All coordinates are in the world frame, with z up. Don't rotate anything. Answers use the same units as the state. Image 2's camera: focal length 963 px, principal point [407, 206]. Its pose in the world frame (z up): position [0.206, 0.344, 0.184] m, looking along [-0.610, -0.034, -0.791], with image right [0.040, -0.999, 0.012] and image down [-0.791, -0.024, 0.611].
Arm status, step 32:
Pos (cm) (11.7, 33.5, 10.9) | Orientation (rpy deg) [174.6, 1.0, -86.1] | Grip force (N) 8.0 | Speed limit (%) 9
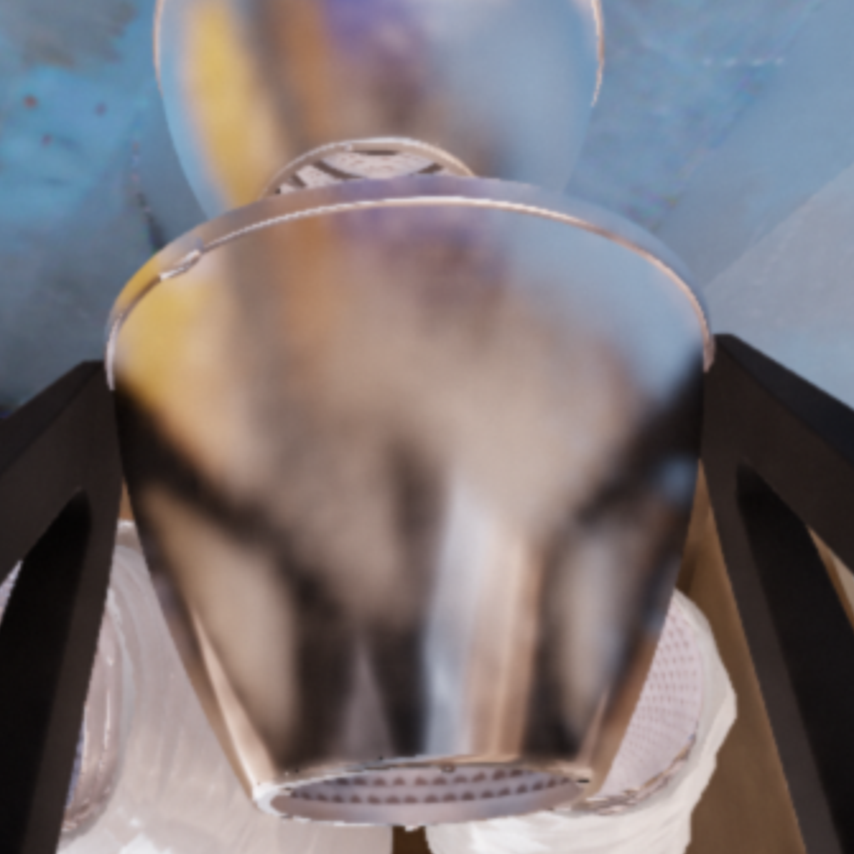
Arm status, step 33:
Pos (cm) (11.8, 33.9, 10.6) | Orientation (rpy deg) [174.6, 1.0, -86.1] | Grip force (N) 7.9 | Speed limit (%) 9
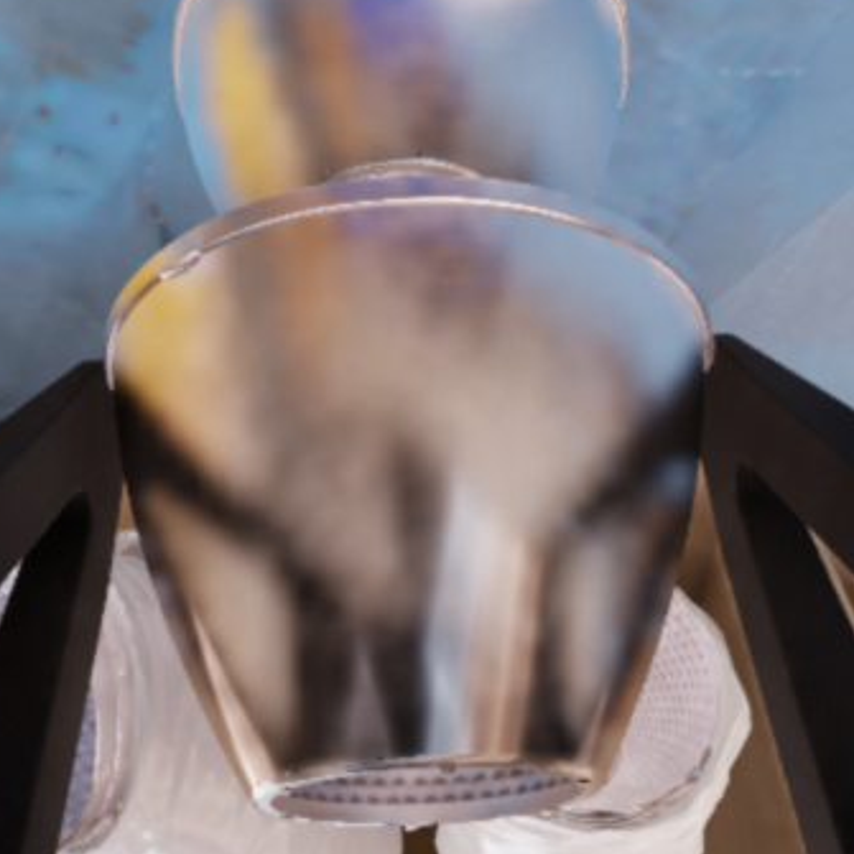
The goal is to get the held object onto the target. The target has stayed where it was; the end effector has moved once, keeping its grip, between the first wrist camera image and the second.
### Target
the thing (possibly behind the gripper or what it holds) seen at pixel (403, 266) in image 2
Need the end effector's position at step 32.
(11.7, 33.5, 10.9)
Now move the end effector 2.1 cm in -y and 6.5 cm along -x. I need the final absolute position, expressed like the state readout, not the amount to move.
(5.3, 31.8, 10.6)
